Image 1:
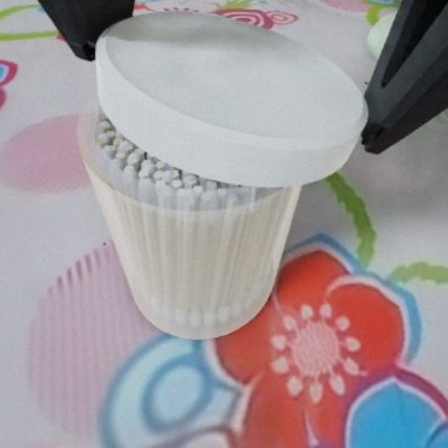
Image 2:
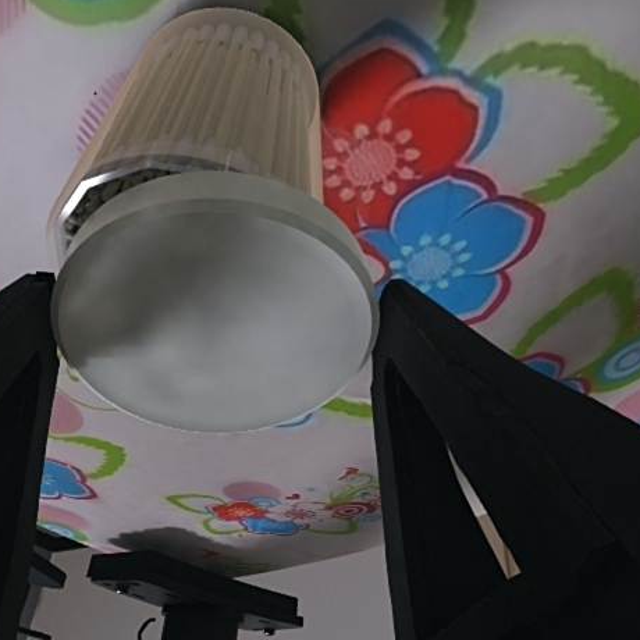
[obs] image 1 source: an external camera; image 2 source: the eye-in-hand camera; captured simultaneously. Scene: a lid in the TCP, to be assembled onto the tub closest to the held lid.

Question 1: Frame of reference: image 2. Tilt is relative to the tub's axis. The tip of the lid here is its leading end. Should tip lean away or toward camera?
toward
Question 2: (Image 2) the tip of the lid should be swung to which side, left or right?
right
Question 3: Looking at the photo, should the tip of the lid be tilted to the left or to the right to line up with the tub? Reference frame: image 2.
To the right.
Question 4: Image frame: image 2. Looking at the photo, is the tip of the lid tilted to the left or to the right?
To the left.
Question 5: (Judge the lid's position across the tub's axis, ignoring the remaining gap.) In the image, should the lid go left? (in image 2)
Yes
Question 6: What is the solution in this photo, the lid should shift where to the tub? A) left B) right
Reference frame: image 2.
A
